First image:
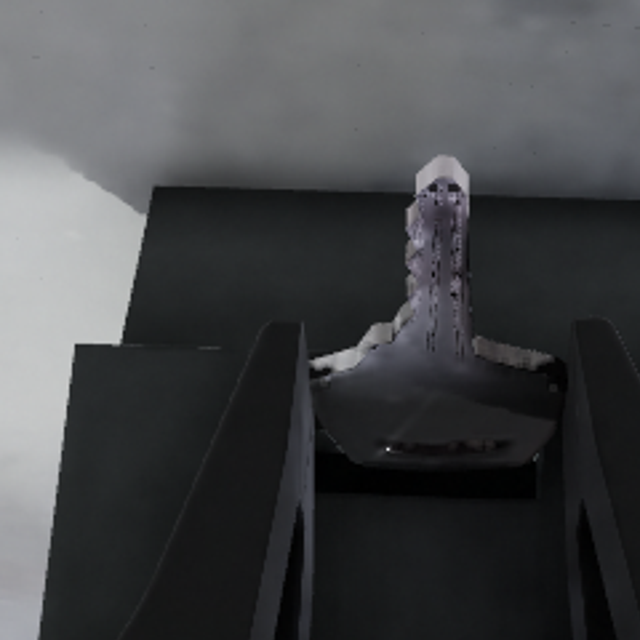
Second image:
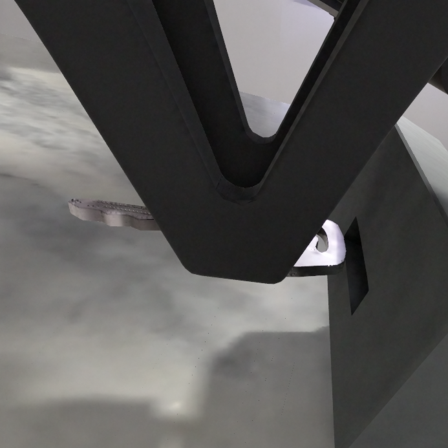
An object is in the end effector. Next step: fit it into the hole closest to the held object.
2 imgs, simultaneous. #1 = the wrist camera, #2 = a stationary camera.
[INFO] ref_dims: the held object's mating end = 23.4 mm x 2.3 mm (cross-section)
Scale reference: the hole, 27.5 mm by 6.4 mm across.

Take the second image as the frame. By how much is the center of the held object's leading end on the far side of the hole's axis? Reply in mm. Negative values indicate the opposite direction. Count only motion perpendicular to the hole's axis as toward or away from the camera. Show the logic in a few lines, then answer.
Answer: Leading end at [344, 248], hole at [354, 259]
Gap along the axis ≈ 1.8 mm
Pushed straight in, it lands at [353, 251]
Its miss has a component of 4.3 px away from the camera
Scale that way ≈ 1.54 px/mm
Offset = 4.3 / 1.54 = 2.8 mm
Answer: 2.8

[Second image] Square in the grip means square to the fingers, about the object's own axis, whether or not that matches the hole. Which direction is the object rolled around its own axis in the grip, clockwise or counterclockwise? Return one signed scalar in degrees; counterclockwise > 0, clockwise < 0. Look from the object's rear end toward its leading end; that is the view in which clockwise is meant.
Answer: -2

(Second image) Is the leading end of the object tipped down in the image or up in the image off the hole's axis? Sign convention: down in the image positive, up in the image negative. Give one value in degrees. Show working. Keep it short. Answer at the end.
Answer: Leading end at [344, 248]
30 mm back along its center line: [177, 221]
If it were straight, that would be at [182, 177]
The difference has a component of 44.0 px down in the image
At about 5.8 px/mm, that's 44.0 / 5.8 = 7.6 mm
Its rear end leans asin(7.6 / 30) = 15° that way, so its leading end points up in the image
Answer: -15

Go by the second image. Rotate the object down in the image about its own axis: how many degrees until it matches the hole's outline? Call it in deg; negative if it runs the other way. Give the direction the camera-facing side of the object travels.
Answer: 2

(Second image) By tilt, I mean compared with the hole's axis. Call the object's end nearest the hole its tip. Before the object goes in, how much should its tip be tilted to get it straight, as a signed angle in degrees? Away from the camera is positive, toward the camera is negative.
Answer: +9°

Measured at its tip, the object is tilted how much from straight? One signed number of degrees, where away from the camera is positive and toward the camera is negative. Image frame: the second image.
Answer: -9°
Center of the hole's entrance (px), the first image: [407, 464]
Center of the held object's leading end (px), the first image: [437, 462]
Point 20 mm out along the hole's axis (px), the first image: [399, 423]
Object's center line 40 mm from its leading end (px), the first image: [443, 218]
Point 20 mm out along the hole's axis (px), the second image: [252, 216]
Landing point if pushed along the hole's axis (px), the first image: [437, 465]

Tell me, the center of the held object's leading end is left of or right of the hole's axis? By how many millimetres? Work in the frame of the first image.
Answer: Right, 3.1 mm

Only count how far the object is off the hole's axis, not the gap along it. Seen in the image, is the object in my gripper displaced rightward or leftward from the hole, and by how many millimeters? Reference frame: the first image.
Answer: Rightward, 3.1 mm
